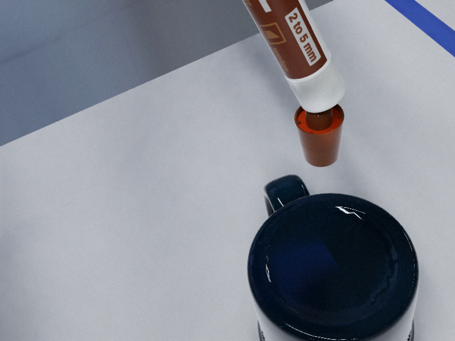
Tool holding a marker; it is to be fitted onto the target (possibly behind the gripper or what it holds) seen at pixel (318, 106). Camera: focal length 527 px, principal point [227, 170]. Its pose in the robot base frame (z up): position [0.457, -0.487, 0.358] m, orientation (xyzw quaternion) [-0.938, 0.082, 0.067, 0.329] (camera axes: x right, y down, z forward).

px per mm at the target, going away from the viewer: 1.9
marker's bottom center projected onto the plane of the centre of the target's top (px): [323, 103]

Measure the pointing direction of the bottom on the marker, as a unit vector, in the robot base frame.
[0.30, -0.14, -0.94]
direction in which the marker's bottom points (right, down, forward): [0.48, 0.62, 0.62]
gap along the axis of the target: 3.9 mm

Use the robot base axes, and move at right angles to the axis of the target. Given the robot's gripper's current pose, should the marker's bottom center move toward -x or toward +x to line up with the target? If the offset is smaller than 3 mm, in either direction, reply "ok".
ok

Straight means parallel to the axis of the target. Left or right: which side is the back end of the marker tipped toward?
Left

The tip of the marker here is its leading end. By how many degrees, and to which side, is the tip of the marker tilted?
19° to the right
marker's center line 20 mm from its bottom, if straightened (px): [321, 53]

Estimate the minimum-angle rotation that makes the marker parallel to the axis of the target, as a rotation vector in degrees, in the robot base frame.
[8, 18, 0]

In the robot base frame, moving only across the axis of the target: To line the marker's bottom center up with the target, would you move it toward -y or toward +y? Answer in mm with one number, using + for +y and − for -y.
-1.1
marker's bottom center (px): [323, 95]

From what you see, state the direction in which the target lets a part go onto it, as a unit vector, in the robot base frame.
[0.00, 0.00, -1.00]

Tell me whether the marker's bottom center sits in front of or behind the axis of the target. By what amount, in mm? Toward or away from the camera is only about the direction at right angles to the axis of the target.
1.5 mm behind

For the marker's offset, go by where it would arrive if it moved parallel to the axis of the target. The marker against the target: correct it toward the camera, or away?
toward the camera

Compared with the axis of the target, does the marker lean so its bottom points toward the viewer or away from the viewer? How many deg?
5 degrees toward

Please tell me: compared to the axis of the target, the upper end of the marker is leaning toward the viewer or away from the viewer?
away
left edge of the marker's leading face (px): [301, 103]

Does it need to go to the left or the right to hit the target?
left

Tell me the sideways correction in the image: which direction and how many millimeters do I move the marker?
Left, 2.1 mm
